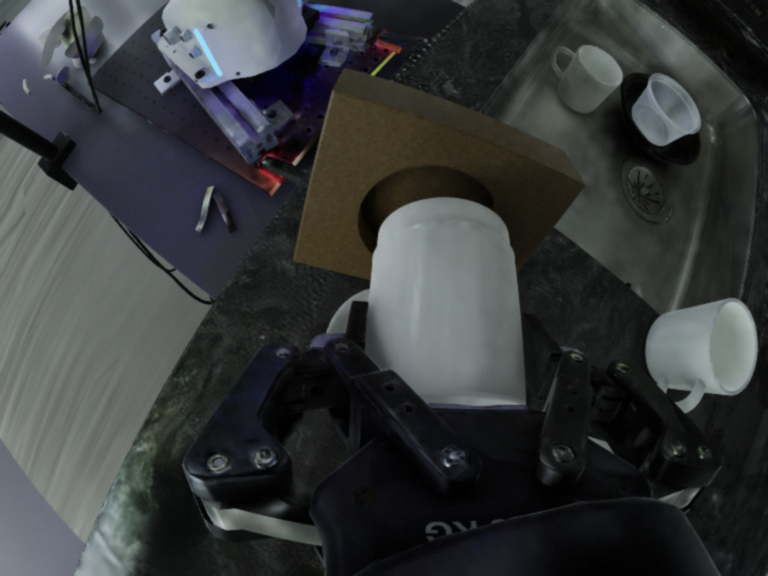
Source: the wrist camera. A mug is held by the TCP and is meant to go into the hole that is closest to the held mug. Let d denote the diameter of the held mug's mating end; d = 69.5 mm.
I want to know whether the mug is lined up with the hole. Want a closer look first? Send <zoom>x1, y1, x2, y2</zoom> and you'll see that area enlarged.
<zoom>280, 140, 610, 470</zoom>
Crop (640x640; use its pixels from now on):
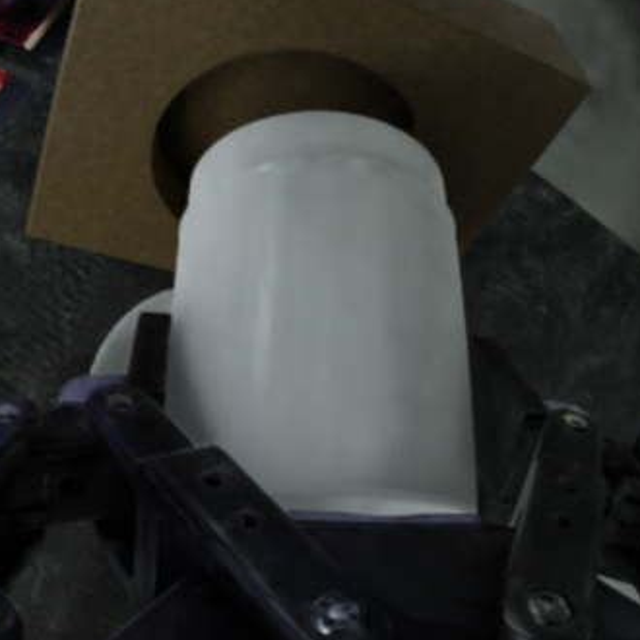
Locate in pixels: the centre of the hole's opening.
(287, 167)
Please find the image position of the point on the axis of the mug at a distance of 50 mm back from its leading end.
(317, 370)
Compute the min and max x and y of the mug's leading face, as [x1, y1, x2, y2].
[191, 108, 442, 255]
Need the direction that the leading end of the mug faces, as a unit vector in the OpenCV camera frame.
[0.07, -0.88, 0.47]
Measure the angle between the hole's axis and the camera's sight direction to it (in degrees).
40°
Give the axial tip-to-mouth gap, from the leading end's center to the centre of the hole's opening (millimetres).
10.2 mm
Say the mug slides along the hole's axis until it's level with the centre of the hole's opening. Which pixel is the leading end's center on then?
(314, 167)
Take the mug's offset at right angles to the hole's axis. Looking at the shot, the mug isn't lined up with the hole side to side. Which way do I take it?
Left
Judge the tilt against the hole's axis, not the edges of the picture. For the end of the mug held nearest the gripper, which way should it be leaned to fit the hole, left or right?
right
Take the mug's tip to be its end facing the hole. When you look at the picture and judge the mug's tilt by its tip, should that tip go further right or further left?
The tip should go further left.
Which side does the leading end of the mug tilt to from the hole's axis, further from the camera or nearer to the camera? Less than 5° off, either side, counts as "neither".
Nearer
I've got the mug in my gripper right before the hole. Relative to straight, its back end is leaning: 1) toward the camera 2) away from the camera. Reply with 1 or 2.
2
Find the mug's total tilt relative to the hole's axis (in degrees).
13°
